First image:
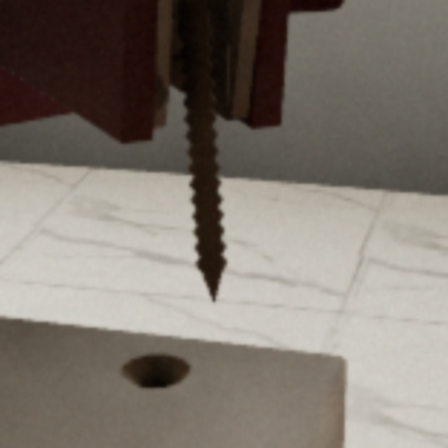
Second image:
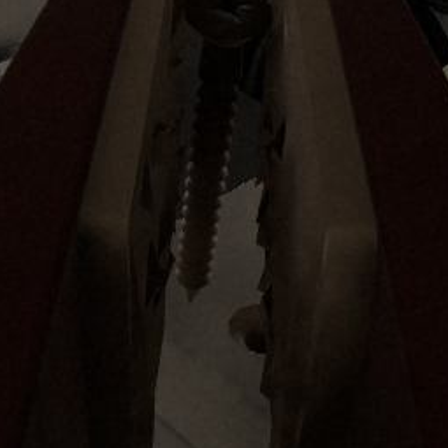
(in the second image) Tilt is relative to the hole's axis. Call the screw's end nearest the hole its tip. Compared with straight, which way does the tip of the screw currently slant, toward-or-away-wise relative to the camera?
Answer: Away from the camera

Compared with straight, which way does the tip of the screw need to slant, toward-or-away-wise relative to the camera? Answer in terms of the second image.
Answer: Toward the camera

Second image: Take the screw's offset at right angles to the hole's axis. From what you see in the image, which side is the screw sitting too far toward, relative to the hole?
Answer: The left

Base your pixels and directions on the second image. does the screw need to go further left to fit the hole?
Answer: no

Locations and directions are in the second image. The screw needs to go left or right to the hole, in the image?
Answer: Right

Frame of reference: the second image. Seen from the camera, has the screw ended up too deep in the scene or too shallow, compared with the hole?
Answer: Too shallow

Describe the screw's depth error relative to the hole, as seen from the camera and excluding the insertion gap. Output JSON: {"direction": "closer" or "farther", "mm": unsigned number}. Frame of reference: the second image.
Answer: {"direction": "closer", "mm": 3}
